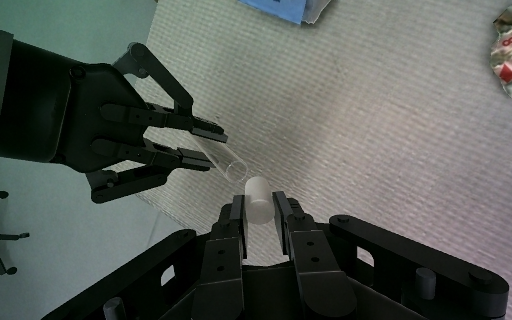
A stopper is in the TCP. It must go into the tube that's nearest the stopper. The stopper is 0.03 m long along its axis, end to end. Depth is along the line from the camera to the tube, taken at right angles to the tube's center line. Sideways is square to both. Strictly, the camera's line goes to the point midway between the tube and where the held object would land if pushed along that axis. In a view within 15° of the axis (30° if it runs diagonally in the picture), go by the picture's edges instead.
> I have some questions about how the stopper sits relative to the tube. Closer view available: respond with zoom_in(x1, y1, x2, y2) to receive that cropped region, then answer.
zoom_in(210, 130, 320, 240)
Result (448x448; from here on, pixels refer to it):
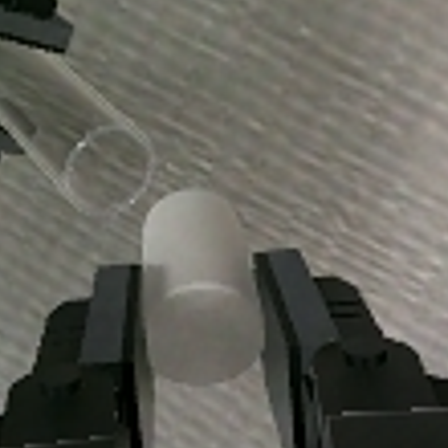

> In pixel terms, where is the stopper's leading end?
[191, 226]

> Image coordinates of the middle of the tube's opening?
[111, 171]

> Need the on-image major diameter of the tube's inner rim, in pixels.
88

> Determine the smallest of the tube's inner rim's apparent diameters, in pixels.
70

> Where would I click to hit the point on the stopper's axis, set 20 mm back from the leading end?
[198, 298]

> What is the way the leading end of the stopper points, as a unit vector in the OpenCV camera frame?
[-0.06, -0.47, 0.88]

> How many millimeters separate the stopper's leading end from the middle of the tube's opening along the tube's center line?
34 mm

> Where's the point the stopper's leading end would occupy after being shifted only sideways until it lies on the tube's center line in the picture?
[193, 253]

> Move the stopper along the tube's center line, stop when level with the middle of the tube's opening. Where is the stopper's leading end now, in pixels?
[108, 146]

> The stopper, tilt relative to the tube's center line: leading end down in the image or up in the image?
Up

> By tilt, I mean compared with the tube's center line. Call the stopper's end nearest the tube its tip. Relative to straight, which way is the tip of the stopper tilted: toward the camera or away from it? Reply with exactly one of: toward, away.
away

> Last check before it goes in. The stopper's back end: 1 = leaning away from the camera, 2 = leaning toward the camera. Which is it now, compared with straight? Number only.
2

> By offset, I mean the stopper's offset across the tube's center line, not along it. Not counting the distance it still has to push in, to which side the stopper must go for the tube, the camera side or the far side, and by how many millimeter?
To the far side, 5 mm.
